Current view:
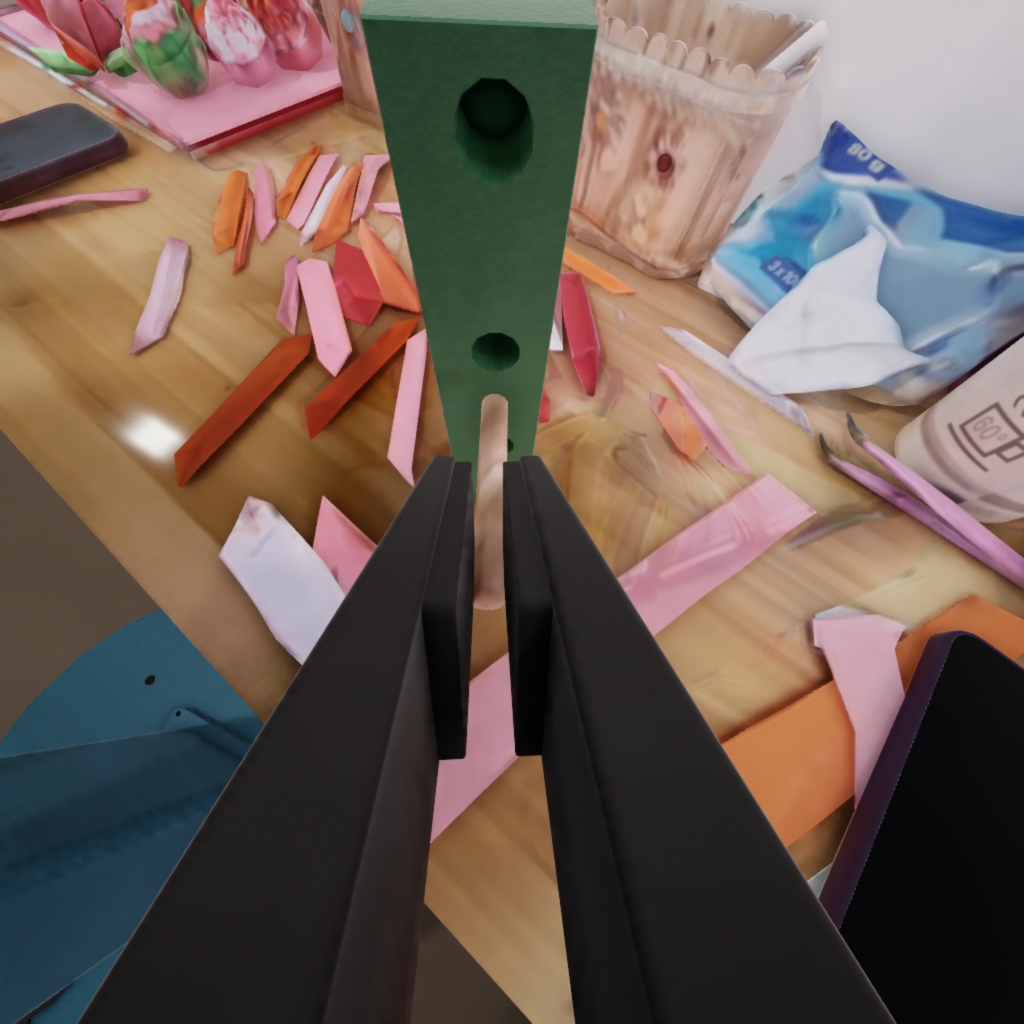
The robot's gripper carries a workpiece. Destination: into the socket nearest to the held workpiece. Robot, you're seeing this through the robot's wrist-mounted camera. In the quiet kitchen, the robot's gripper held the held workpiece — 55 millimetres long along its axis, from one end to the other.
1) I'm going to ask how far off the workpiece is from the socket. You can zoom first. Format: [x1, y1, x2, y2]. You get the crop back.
[400, 310, 620, 530]
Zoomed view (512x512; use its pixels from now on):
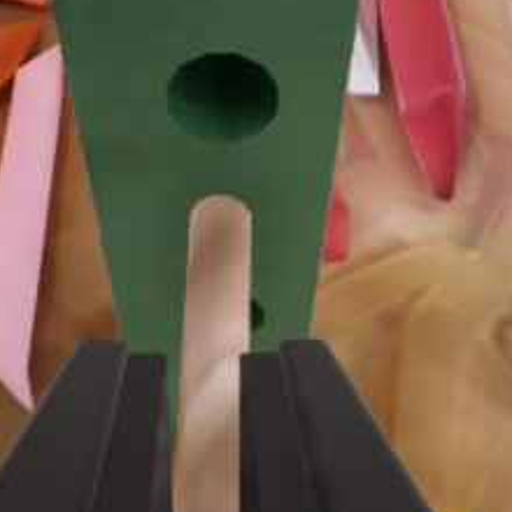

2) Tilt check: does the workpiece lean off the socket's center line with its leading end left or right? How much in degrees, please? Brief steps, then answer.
Leading end at (221, 215)
30 mm back along its center line: (212, 432)
If it were straight, that would be at (219, 454)
The difference has a component of 6.8 px left
At about 10.24 px/mm, that's 6.8 / 10.24 = 0.7 mm
Its rear end leans asin(0.7 / 30) = 1° that way, so its leading end points right
=> Right, 1°

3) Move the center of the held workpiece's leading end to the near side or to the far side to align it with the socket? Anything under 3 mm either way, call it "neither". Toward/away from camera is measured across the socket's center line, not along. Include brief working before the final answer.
Leading end at (221, 215), socket at (222, 100)
Gap along the axis ≈ 11.7 mm
Pushed straight in, it lands at (221, 136)
Its miss has a component of 36.2 px to the far side
Scale that way ≈ 6.6 px/mm
Offset = 36.2 / 6.6 = 5.5 mm
=> Near side

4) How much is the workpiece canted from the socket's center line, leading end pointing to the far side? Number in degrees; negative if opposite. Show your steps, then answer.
If it were straight, the workpiece would be seen about 50° from end-on
It's seen about 42° from end-on
Its rear end leans 50 - 42 = 8° to the near side, so its leading end points to the far side
=> +8

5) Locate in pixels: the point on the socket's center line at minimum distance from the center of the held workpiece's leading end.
(222, 181)

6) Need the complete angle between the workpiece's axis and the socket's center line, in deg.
8°
